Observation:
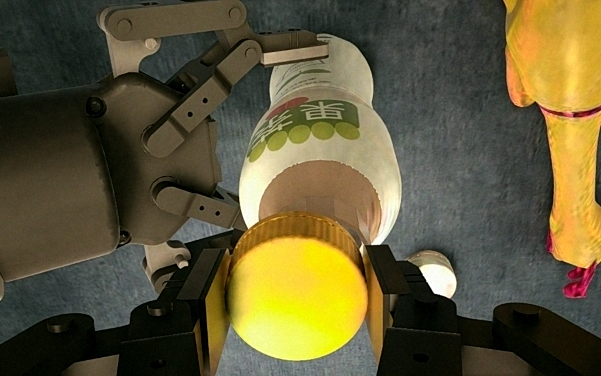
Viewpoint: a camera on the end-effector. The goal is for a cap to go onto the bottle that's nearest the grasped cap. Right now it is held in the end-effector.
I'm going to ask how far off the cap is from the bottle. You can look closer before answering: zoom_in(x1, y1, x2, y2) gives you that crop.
zoom_in(160, 86, 450, 376)
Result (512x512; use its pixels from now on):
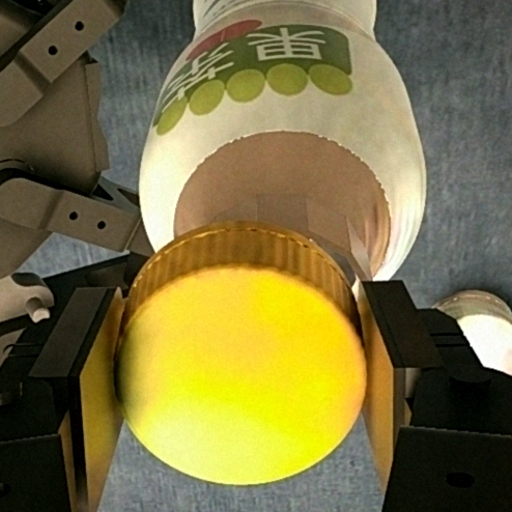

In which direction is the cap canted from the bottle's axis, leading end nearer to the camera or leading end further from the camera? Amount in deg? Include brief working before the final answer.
Leading end at (241, 327)
10 mm back along its center line: (240, 358)
If it were straight, that would be at (240, 364)
The difference has a component of 4.9 px nearer to the camera
At about 5.22 px/mm, that's 4.9 / 5.22 = 0.9 mm
Its tail end leans asin(0.9 / 10) = 5° that way, so its leading end points further from the camera
Answer: further, 5°

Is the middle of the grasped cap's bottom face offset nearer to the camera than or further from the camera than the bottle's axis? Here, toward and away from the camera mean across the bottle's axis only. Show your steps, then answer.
Leading end at (241, 327), bottle at (280, 310)
Gap along the axis ≈ 9.9 mm
Pushed straight on, it lands at (242, 295)
Its miss has a component of 14.7 px nearer to the camera
Scale that way ≈ 4.79 px/mm
Offset = 14.7 / 4.79 = 3.1 mm
Answer: nearer

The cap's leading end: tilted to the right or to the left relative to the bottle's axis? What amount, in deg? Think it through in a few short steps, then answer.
Leading end at (241, 327)
10 mm back along its center line: (240, 358)
If it were straight, that would be at (240, 364)
The difference has a component of 0.6 px to the right
At about 6.37 px/mm, that's 0.6 / 6.37 = 0.1 mm
Its tail end leans asin(0.1 / 10) = 1° that way, so its leading end points to the left
Answer: left, 1°

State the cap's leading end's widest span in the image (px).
235 px

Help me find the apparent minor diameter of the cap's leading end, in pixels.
207 px

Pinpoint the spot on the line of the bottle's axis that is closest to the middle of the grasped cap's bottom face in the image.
(281, 343)
